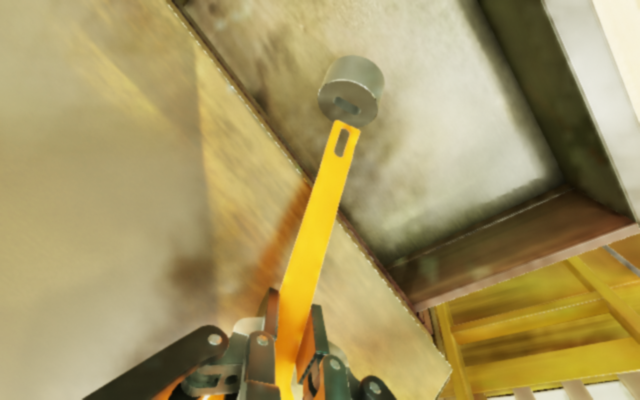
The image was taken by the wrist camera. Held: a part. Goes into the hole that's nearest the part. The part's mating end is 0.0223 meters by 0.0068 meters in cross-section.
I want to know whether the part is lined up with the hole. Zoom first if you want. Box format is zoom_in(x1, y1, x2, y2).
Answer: zoom_in(240, 30, 430, 220)
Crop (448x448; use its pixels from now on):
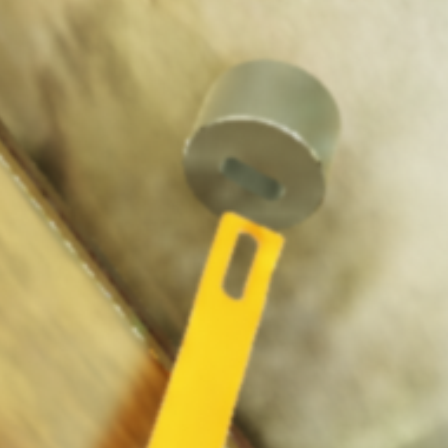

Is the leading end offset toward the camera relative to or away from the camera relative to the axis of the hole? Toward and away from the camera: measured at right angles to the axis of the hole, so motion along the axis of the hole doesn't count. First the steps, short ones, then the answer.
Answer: Leading end at (253, 226), hole at (252, 180)
Gap along the axis ≈ 34.5 mm
Pushed straight in, it lands at (277, 152)
Its miss has a component of 34.1 px toward the camera
Scale that way ≈ 2.06 px/mm
Offset = 34.1 / 2.06 = 16.6 mm
=> toward

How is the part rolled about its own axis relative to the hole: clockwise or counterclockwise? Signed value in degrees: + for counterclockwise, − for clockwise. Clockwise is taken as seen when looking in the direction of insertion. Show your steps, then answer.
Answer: Across its leading end, its midline runs from (224, 213) to (282, 238)
Matched to the hole, that would run from (225, 211) to (281, 240)
So it's rolled about 6° counterclockwise
=> 6

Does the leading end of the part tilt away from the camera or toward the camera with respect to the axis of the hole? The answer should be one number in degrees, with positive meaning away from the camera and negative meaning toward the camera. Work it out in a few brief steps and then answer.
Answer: Leading end at (253, 226)
50 mm back along its center line: (214, 350)
If it were straight, that would be at (212, 351)
The difference has a component of 0.9 px toward the camera
At about 1.59 px/mm, that's 0.9 / 1.59 = 0.6 mm
Its back end leans asin(0.6 / 50) = 1° that way, so its leading end points away from the camera
=> 1

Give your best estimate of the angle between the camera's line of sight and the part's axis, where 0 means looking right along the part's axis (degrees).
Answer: 49°

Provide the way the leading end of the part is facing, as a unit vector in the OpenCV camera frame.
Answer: [0.28, -0.87, 0.41]

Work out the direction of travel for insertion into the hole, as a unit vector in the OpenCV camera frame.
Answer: [0.29, -0.87, 0.40]

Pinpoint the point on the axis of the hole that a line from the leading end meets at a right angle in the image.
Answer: (227, 250)
